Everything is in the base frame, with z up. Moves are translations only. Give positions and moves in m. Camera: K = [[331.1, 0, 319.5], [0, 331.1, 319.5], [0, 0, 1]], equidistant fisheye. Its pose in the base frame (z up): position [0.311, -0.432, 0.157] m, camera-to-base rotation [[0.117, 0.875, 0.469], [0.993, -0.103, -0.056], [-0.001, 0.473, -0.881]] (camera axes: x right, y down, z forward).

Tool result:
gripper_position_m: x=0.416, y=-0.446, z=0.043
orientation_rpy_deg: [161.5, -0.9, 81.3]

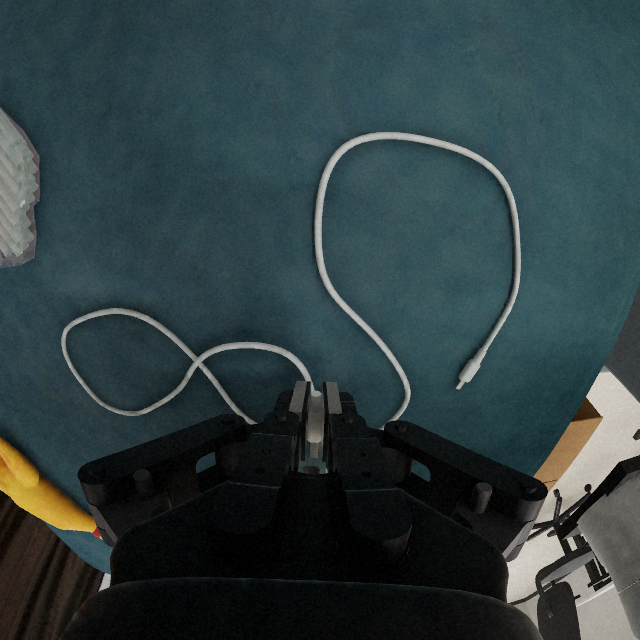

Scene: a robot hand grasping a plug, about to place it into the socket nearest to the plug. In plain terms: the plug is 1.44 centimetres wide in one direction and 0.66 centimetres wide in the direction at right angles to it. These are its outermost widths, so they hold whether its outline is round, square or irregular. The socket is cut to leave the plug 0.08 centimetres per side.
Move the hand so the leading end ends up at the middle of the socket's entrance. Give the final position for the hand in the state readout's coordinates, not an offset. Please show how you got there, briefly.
Now at x=0.416, y=-0.446, z=0.043
Move by x=0.014, y=-0.003, z=0.010
x: 0.416 + 0.014 = 0.430
y: -0.446 - 0.003 = -0.449
z: 0.043 + 0.010 = 0.053
Answer: x=0.430, y=-0.449, z=0.053
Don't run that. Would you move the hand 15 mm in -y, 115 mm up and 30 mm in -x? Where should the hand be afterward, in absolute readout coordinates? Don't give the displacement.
x=0.386, y=-0.461, z=0.158
